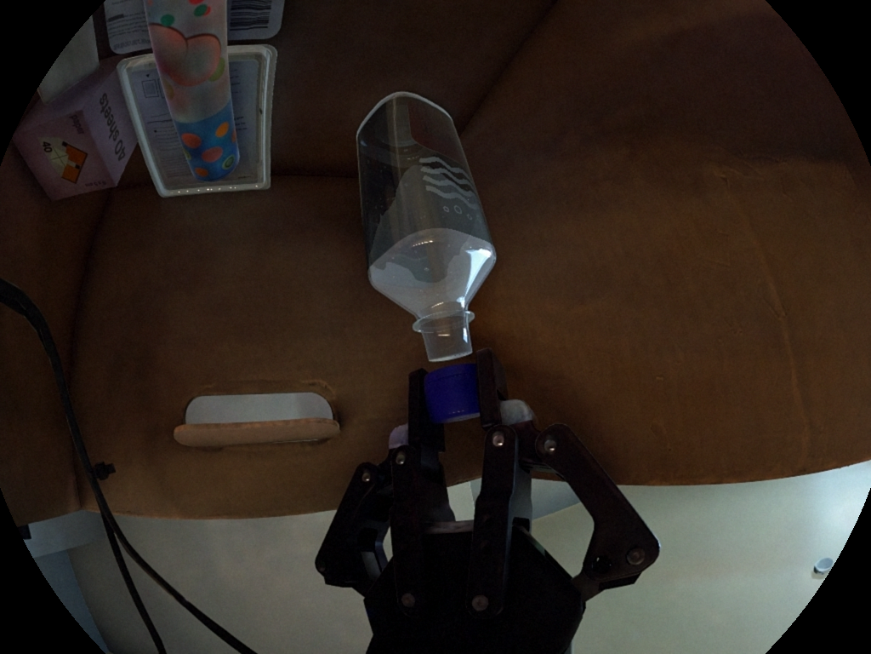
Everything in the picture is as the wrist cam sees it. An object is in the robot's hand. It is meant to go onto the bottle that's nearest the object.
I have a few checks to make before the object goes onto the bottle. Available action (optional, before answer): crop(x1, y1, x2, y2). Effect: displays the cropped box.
crop(390, 310, 520, 440)
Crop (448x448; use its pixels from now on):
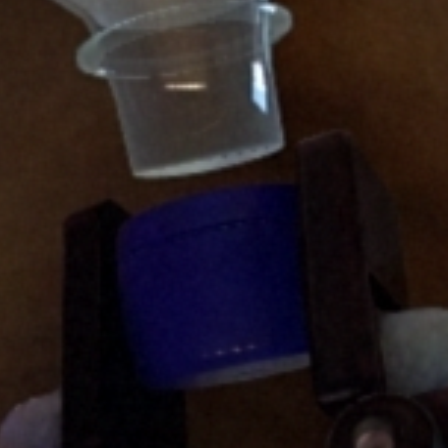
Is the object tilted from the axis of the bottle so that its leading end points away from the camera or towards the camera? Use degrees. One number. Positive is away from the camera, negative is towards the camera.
+7
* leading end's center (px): (219, 214)
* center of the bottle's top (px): (208, 159)
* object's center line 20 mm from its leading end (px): (248, 358)
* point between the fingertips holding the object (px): (228, 197)
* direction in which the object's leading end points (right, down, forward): [-0.17, -0.91, 0.37]
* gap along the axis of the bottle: 9.9 mm
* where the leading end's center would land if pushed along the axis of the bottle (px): (206, 143)
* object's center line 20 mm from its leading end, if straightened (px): (248, 359)
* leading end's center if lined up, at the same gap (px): (221, 224)
